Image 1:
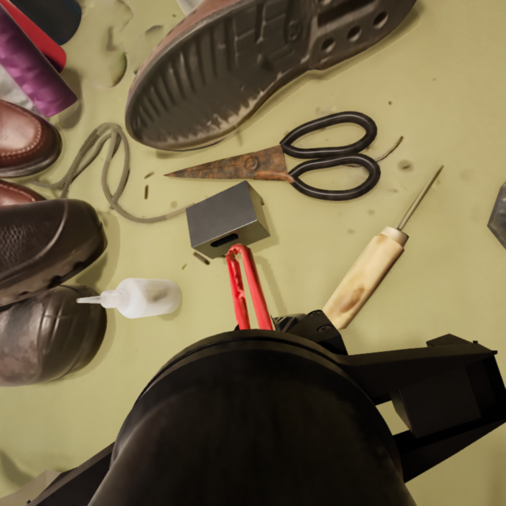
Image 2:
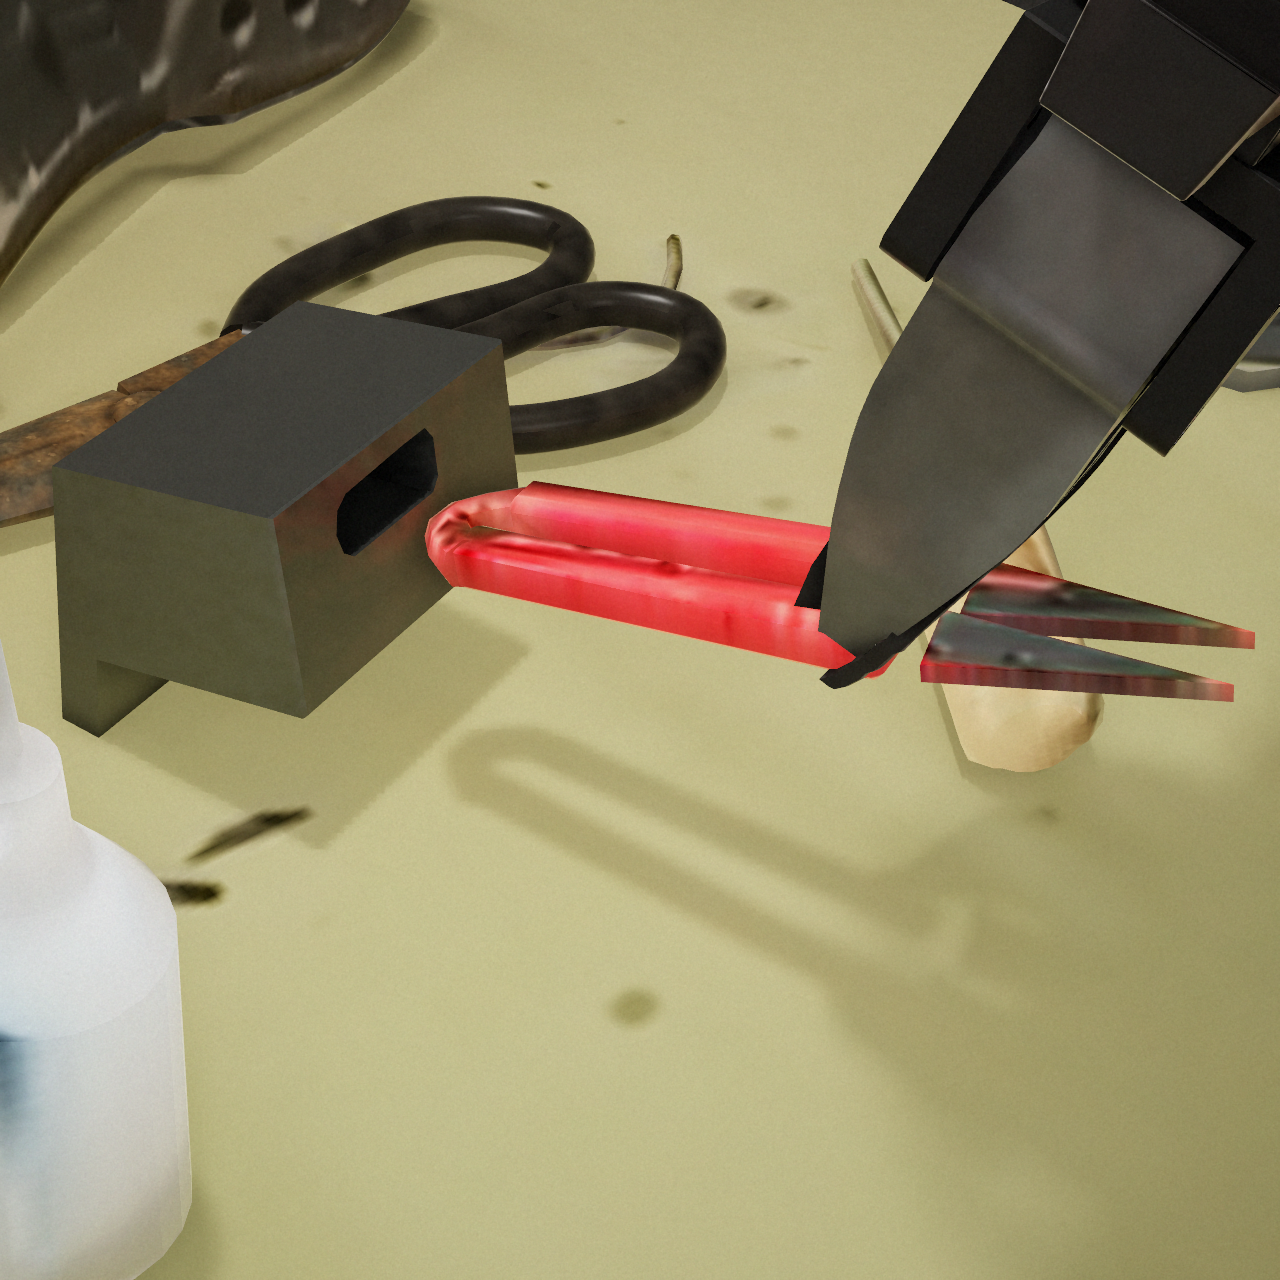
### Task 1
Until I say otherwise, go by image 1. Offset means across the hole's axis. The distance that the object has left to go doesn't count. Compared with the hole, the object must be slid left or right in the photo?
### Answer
Left
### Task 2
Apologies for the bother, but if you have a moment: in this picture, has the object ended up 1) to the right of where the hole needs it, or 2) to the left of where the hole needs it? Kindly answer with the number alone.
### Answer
1
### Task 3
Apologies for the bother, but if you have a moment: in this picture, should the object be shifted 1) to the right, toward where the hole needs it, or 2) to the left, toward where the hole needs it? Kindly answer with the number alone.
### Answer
2
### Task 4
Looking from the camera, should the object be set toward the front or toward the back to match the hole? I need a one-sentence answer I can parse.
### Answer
It should be set toward the front.
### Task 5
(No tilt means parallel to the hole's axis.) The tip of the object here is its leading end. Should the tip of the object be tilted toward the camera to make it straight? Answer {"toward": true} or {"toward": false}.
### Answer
{"toward": true}
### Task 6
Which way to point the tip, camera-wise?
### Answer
Toward the camera.
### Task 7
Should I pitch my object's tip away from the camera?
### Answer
No.
